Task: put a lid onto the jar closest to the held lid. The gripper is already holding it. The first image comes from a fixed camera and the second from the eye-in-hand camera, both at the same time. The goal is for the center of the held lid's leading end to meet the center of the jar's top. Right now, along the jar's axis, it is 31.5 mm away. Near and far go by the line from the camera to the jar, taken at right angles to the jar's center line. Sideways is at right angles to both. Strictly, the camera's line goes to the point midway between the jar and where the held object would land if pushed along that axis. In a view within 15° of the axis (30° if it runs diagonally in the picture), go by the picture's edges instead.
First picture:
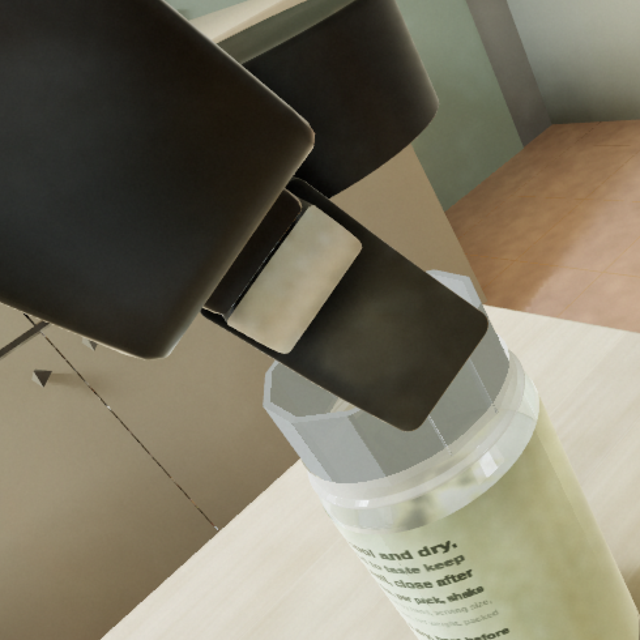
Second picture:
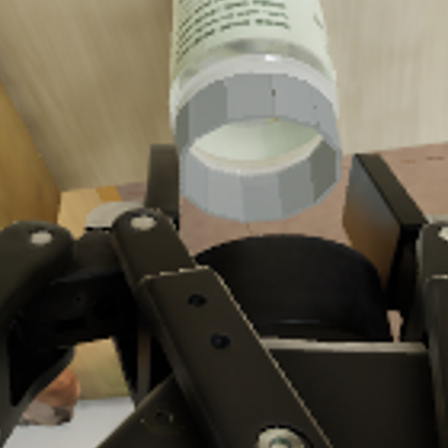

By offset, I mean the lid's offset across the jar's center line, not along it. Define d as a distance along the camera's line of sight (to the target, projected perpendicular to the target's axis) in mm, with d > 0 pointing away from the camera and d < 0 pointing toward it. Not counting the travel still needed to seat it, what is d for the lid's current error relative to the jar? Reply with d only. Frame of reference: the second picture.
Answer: 5.3

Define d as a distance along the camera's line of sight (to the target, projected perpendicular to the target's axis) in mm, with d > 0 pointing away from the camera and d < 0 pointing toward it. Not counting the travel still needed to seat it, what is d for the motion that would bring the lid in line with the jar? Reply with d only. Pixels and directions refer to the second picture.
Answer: -5.3
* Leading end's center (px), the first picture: (302, 167)
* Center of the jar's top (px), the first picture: (368, 339)
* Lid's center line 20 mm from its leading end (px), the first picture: (235, 46)
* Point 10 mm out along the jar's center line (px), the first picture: (342, 294)
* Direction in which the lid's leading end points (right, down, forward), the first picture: [0.36, 0.77, 0.52]
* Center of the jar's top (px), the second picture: (258, 173)
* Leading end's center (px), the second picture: (271, 294)
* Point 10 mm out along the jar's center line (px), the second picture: (261, 204)
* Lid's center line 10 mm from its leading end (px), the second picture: (275, 335)
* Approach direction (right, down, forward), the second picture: [0.01, -0.73, 0.68]
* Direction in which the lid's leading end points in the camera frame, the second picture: [0.00, -0.73, 0.68]
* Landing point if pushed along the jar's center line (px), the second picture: (260, 186)
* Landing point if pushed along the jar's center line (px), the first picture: (389, 321)
